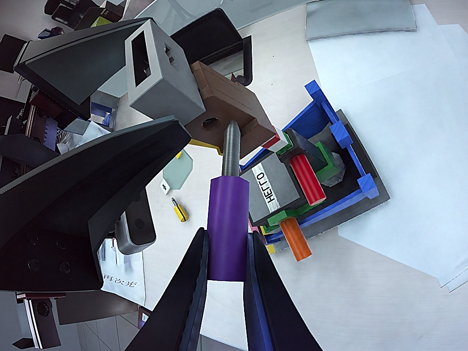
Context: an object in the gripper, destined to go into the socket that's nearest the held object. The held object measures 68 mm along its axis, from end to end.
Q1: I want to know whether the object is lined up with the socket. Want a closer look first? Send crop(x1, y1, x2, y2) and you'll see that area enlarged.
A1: crop(170, 90, 280, 200)
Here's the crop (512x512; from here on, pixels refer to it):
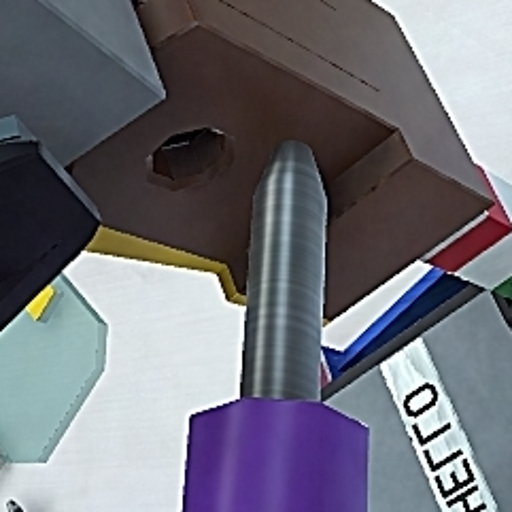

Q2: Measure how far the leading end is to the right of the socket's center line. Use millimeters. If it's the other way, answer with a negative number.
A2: 9.7

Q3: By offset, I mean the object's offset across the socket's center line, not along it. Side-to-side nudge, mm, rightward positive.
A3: -9.7 mm

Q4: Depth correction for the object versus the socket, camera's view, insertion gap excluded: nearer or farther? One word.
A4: nearer

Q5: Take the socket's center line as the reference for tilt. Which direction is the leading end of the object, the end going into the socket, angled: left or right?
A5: right

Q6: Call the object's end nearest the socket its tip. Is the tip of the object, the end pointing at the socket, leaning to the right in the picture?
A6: Yes

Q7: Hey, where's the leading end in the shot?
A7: [292, 149]

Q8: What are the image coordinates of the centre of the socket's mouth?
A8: [190, 159]

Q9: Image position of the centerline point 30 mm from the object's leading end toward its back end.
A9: [277, 432]

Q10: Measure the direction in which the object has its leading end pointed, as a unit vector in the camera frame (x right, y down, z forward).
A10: [0.04, -0.91, 0.41]

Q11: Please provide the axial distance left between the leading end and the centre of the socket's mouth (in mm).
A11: 2.2 mm

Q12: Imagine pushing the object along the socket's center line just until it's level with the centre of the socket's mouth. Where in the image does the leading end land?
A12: [285, 133]

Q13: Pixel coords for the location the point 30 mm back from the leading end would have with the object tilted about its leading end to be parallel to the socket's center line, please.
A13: [407, 414]

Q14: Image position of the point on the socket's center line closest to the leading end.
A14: [196, 176]
